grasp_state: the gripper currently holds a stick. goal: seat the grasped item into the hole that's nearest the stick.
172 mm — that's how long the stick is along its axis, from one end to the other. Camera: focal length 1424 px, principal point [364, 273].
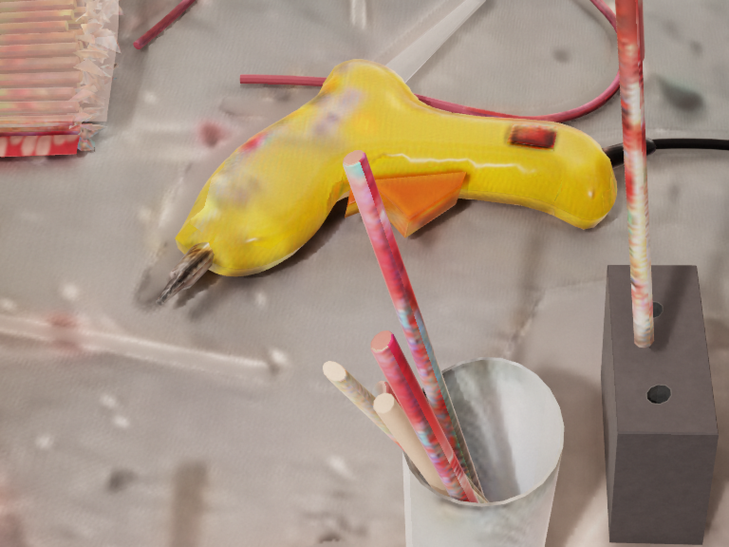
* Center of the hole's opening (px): [658, 394]
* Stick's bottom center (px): [644, 341]
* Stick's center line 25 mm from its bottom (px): [640, 270]
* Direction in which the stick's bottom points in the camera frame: [0.17, 0.68, 0.71]
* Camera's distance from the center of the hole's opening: 35.5 cm
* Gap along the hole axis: 14.1 mm
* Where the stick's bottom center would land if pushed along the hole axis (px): [640, 381]
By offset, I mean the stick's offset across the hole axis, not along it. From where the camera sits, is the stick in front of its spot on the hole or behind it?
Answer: behind
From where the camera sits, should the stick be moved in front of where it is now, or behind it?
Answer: in front
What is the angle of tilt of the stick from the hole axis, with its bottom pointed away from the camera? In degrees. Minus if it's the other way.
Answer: 5
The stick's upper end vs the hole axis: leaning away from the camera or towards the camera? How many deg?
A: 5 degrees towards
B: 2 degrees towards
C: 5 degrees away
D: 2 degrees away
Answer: A
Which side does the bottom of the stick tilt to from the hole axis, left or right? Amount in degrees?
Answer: 5 degrees right
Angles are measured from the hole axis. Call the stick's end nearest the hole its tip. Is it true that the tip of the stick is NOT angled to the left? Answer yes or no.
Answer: yes
